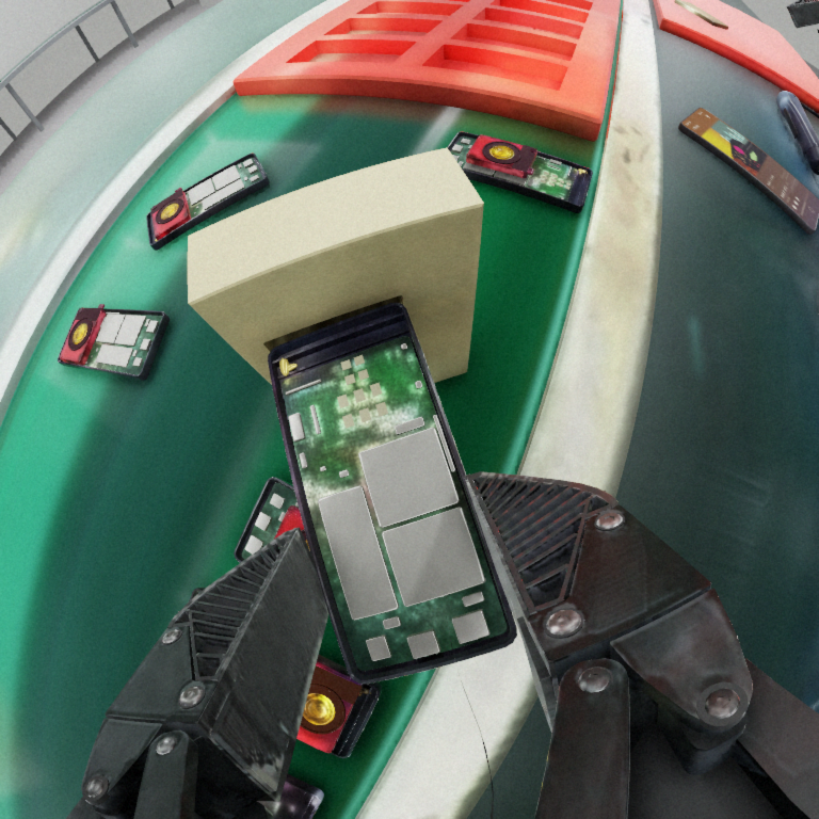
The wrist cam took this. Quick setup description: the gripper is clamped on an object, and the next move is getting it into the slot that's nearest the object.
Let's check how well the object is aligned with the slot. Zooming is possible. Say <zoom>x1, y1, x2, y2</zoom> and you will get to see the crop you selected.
<zoom>60, 210, 570, 720</zoom>
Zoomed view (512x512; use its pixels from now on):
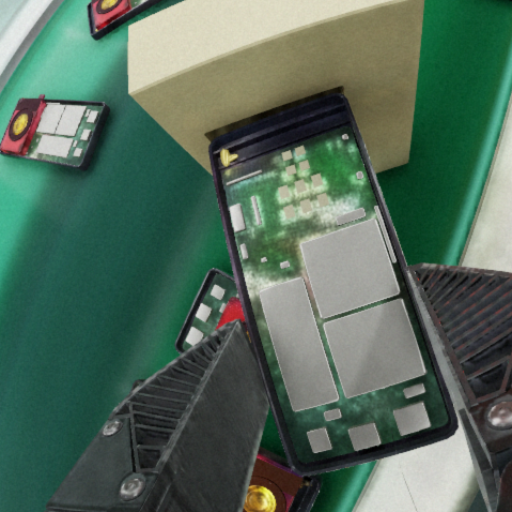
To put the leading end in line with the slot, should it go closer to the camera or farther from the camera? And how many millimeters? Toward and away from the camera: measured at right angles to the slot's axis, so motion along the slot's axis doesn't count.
farther, 2.3 mm
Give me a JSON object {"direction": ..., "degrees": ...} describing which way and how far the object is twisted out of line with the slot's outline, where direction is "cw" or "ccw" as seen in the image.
{"direction": "ccw", "degrees": 3.2}
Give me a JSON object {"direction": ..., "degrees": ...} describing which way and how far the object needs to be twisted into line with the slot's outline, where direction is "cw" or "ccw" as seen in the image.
{"direction": "cw", "degrees": 3.2}
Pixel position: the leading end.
[276, 119]
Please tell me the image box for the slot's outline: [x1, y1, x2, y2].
[203, 85, 346, 145]
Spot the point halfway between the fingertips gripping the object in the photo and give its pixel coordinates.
[335, 327]
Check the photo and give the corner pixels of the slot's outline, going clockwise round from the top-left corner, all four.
[203, 133], [343, 85], [346, 99], [213, 145]
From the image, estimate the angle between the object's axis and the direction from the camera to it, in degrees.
58.4 degrees
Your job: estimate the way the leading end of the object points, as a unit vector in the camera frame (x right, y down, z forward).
[-0.30, -0.90, 0.31]
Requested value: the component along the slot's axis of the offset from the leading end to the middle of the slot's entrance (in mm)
3.3 mm
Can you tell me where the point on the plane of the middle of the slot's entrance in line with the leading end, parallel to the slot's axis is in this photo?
[274, 111]
